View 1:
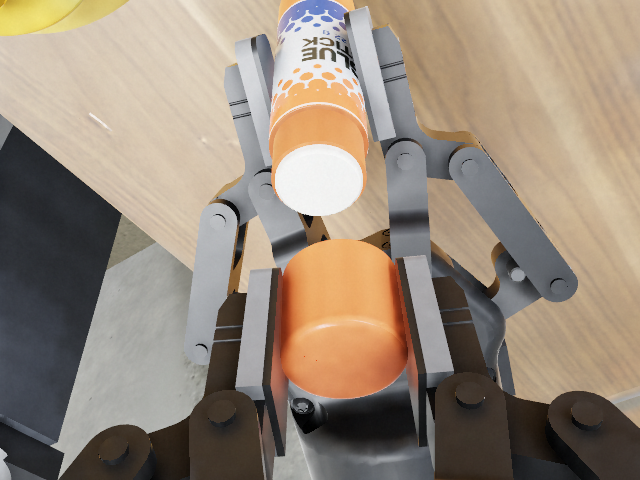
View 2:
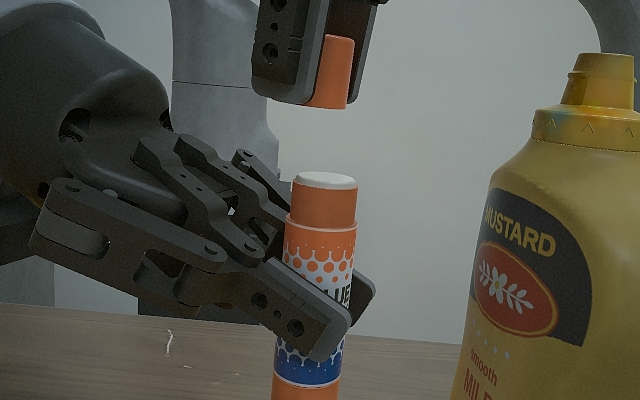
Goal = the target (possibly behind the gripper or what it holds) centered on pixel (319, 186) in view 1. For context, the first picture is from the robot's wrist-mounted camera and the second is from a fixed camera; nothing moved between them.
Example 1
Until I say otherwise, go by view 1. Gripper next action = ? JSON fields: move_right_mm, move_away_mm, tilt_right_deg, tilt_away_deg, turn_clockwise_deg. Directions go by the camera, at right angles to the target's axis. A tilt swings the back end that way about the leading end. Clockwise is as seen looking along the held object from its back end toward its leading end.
{"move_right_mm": -4.1, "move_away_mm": -7.8, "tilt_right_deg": 0, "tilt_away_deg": 3, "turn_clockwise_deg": 0}
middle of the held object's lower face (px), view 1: [339, 281]
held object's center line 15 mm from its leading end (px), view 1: [342, 329]
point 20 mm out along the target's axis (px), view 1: [321, 240]
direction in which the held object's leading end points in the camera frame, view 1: [-0.02, -0.66, 0.75]
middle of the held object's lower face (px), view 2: [308, 103]
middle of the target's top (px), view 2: [325, 176]
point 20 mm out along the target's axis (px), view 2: [330, 122]
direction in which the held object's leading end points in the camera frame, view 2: [-0.13, 0.96, 0.24]
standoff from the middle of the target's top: 26 mm
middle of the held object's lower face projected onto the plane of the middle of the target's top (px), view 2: [302, 173]
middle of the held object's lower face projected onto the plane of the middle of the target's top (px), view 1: [336, 208]
